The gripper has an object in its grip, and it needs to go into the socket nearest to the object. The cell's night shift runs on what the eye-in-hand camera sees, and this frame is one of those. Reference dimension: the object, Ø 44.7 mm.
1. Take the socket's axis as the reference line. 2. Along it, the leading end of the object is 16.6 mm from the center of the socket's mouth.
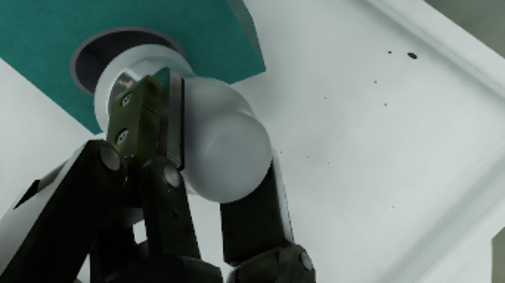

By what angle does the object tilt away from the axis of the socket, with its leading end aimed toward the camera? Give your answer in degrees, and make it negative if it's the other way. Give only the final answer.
-34

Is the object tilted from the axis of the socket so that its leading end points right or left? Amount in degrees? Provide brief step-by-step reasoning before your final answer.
Leading end at (145, 97)
50 mm back along its center line: (203, 139)
If it were straight, that would be at (154, 209)
The difference has a component of 50.2 px right
At about 2.95 px/mm, that's 50.2 / 2.95 = 17.0 mm
Its tail end leans asin(17.0 / 50) = 20° that way, so its leading end points left
Answer: Left, 20 deg

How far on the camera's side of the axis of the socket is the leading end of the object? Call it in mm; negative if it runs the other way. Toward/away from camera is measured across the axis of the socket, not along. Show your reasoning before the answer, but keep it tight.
Leading end at (145, 97), socket at (128, 68)
Gap along the axis ≈ 16.6 mm
Pushed straight in, it lands at (143, 67)
Its miss has a component of 0.5 px toward the camera
Scale that way ≈ 1.53 px/mm
Offset = 0.5 / 1.53 = 0.3 mm
Answer: 0.3
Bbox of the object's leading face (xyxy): [93, 43, 194, 148]
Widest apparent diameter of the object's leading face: 109 px
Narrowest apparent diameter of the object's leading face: 96 px
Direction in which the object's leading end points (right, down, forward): [-0.36, -0.30, 0.88]
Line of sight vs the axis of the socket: 49 deg
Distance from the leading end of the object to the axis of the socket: 6.4 mm
